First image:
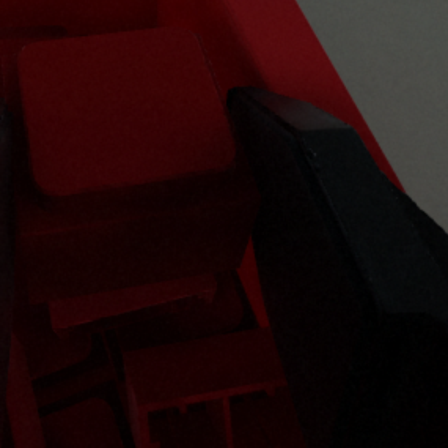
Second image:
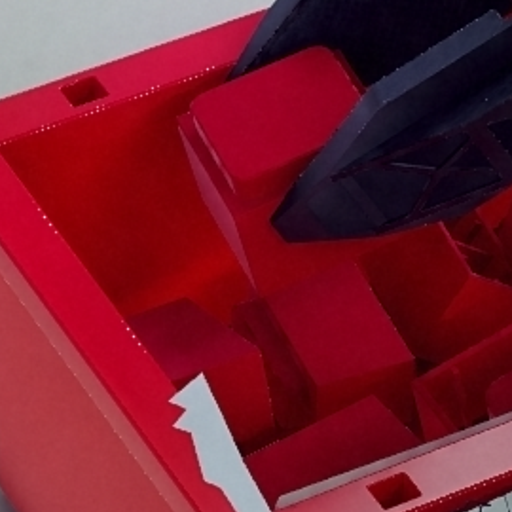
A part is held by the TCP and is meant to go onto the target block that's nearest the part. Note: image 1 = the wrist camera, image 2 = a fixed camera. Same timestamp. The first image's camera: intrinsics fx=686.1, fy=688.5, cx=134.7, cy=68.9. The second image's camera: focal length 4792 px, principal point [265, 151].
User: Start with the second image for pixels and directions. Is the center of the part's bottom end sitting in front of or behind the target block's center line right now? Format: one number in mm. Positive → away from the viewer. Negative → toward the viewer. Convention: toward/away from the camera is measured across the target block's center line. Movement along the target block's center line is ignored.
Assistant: -0.5

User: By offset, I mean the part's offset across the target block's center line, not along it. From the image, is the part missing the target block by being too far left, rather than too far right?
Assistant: Yes

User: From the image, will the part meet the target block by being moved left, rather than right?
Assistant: No

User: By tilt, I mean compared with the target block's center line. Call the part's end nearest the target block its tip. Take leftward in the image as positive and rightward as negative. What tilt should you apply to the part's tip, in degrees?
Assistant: 14°

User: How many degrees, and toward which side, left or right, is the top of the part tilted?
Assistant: 14 degrees, left

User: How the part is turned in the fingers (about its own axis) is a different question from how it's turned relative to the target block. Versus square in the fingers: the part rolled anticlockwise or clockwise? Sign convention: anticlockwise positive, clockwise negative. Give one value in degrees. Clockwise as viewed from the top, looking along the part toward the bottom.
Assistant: +7

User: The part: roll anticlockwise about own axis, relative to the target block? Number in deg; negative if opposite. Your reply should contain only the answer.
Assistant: -2

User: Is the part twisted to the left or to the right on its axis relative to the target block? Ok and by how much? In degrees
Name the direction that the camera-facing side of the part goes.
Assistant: left, 2°

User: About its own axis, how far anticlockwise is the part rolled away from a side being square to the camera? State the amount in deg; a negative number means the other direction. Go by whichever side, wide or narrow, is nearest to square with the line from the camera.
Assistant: +9
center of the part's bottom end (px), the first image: [118, 195]
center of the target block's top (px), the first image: [124, 257]
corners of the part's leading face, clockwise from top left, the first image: [12, 132], [188, 108], [240, 268], [30, 305]
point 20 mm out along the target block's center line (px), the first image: [119, 227]
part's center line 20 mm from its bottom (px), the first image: [121, 115]
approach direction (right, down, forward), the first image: [0.03, 0.48, 0.87]
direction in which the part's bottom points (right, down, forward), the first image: [-0.04, 0.68, 0.73]
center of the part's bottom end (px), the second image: [312, 212]
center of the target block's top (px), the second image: [330, 315]
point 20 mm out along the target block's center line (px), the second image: [333, 231]
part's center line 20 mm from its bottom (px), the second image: [285, 125]
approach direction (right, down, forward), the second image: [-0.01, 0.75, 0.67]
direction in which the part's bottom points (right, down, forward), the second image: [0.24, 0.74, 0.63]
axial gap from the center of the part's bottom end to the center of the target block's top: 24.9 mm
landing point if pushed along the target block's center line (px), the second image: [310, 317]
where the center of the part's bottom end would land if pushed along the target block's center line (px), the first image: [125, 238]

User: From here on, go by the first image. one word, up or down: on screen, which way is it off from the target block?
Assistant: up

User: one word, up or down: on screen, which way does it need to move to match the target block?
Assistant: down
